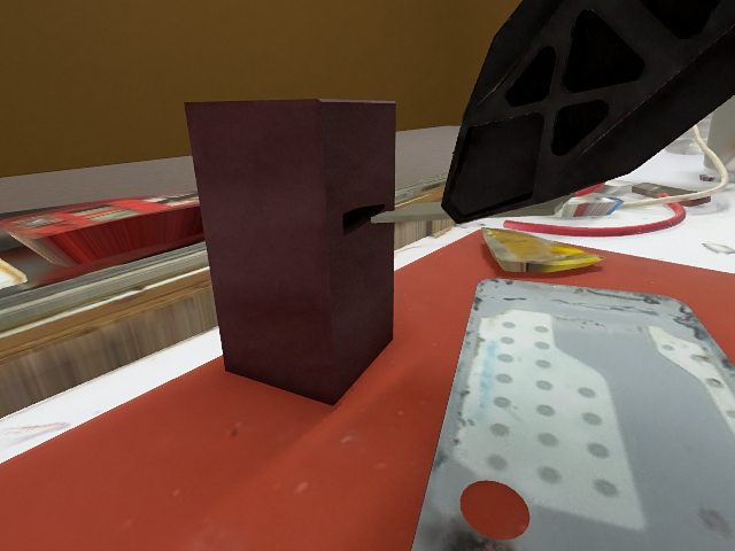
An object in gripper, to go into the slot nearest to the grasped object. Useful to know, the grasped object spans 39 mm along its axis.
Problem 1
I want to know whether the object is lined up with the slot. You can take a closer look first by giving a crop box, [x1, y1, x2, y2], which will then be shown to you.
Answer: [310, 30, 640, 360]
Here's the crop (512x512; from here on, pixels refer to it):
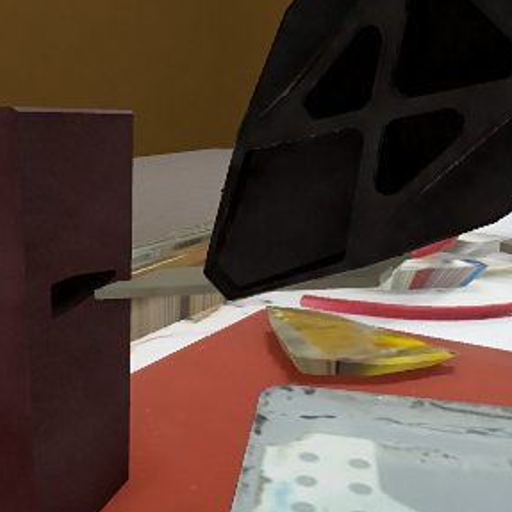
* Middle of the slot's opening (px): (86, 286)
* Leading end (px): (129, 281)
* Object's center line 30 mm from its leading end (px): (323, 270)
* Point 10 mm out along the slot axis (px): (143, 292)
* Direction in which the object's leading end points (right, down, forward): [-0.81, -0.04, 0.59]
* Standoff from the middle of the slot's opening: 8 mm
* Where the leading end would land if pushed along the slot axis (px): (84, 277)

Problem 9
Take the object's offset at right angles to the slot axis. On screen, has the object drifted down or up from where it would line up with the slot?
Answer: Up

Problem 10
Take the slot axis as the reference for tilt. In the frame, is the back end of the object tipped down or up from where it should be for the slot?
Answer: up

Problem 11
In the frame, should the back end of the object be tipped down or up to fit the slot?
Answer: down

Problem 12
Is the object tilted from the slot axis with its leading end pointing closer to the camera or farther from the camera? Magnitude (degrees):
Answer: Farther, 10°

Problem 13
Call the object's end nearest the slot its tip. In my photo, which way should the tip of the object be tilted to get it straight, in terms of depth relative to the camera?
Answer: Toward the camera

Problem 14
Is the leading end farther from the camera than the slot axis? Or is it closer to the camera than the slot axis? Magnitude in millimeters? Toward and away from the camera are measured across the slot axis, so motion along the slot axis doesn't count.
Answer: Closer, 1 mm
